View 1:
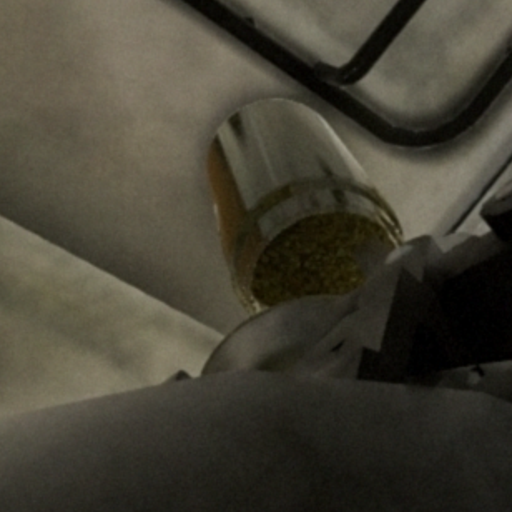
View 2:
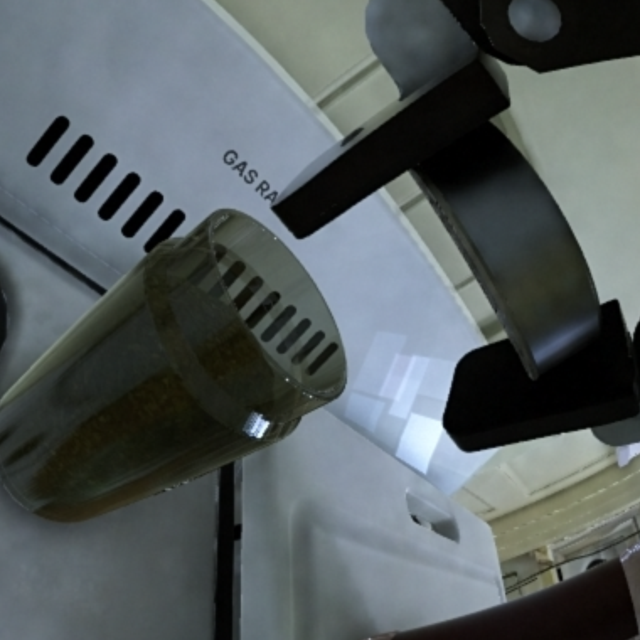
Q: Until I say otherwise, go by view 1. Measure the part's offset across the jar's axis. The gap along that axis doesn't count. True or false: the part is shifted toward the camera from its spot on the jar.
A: False

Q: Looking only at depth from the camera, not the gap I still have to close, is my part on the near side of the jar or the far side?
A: It's on the far side.

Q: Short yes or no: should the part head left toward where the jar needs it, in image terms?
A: No
